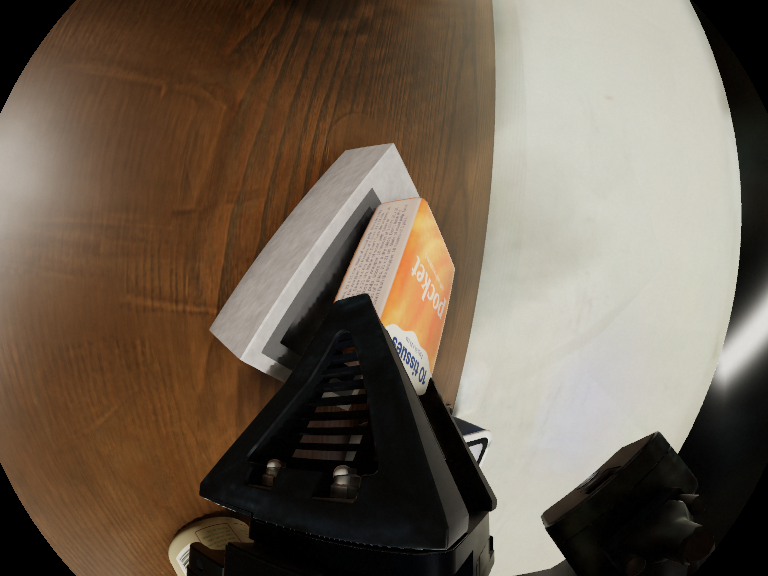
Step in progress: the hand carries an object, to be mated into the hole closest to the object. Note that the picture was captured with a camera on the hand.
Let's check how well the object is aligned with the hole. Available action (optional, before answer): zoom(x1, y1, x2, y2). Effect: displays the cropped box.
zoom(200, 40, 550, 390)
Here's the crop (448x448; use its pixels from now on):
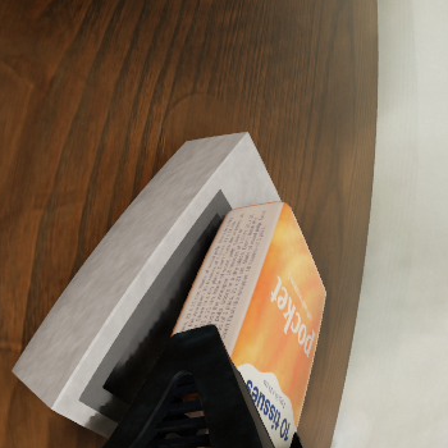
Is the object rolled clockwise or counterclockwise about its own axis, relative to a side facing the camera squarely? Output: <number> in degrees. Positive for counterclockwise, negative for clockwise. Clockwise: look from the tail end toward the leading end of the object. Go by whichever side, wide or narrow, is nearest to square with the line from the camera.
-30.8
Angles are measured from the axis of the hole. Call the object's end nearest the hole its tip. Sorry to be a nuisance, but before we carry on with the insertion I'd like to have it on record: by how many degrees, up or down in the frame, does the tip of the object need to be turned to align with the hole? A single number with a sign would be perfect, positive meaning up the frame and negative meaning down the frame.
+11.5°
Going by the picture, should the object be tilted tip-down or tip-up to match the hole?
tip-up
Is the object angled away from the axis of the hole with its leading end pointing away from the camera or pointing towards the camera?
Towards
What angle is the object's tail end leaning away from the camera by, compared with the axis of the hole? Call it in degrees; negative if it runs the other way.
4.2
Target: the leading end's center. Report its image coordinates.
[223, 330]
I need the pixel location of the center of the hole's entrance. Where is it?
[202, 334]
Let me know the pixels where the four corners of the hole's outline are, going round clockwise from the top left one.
[217, 212], [270, 298], [191, 442], [101, 388]
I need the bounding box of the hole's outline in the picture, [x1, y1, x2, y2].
[101, 212, 270, 442]
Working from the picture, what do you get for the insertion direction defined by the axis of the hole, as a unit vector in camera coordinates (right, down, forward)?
[-0.78, -0.19, 0.59]
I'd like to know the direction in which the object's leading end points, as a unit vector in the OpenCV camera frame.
[-0.86, -0.01, 0.51]
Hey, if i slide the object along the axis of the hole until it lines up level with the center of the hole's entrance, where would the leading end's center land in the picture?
[204, 325]
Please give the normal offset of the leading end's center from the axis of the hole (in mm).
4 mm
